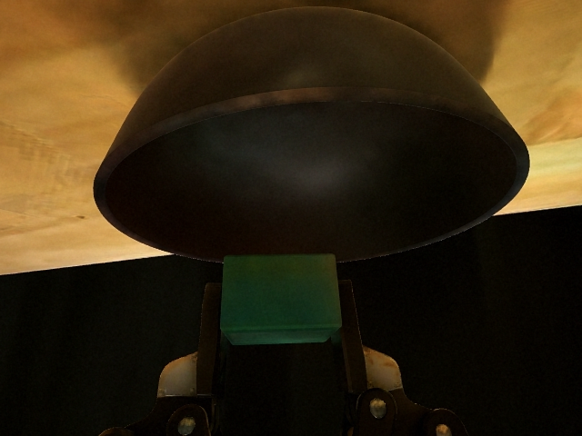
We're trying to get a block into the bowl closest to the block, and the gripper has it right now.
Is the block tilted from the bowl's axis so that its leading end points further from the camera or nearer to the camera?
Further
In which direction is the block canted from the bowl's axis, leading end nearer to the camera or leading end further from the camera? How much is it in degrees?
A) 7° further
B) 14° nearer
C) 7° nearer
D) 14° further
A
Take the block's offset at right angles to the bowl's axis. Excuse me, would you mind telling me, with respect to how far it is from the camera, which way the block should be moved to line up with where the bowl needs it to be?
Farther from the camera
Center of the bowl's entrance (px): x=308, y=223
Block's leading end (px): x=278, y=269
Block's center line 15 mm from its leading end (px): x=279, y=307
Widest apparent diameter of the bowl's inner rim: 414 px
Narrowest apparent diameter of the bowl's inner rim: 158 px
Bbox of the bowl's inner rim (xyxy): [105, 102, 518, 264]
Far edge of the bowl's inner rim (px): x=305, y=263
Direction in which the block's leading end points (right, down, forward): [-0.04, -0.89, 0.46]
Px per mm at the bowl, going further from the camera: 0.7
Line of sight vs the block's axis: 71°
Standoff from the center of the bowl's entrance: 22.3 mm
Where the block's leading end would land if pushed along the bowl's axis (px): x=277, y=218
